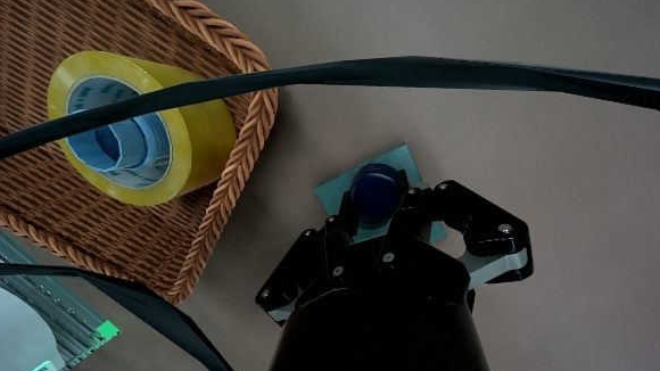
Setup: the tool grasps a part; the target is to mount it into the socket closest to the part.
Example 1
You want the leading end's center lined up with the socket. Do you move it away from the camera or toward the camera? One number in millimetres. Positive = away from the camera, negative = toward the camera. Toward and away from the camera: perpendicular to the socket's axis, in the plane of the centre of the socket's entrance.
23.6
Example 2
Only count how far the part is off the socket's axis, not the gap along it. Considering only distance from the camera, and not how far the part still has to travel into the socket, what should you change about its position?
Move it farther from the camera
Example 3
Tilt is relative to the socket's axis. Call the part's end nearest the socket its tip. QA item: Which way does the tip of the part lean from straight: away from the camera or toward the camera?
The tip leans 11° toward the camera.
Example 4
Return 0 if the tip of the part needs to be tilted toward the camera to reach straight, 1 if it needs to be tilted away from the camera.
1
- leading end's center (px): (377, 187)
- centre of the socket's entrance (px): (369, 207)
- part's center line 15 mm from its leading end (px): (377, 196)
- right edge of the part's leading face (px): (403, 189)
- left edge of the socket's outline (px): (344, 205)
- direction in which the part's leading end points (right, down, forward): [0.08, -0.53, 0.85]
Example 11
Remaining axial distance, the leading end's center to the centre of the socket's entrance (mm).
Can't tell exactly from this far: probably 7 to 30 mm. A closer look would settle it.
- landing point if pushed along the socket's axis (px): (377, 183)
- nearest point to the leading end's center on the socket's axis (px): (368, 211)
